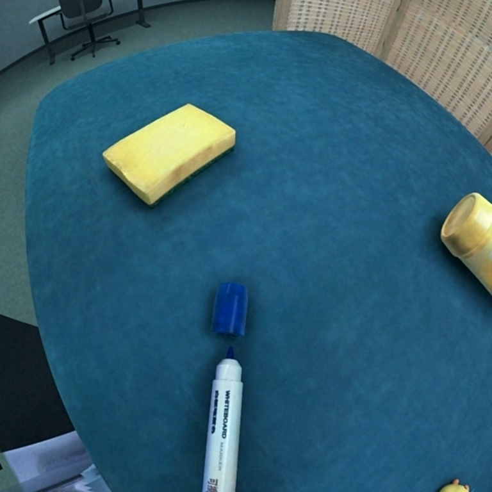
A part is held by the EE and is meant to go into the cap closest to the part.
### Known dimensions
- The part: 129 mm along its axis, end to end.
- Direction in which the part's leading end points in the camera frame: [0.06, -0.76, 0.65]
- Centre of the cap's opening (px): (227, 334)
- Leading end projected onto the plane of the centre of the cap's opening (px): (232, 334)
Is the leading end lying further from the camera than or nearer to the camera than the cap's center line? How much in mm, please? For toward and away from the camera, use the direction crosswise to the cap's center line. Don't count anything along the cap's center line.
Hard to tell from this view: somewhere between 24 mm nearer and 5 mm further. A closer look or another angle would help.
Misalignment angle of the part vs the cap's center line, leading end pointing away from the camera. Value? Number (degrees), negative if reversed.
15
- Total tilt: 15°
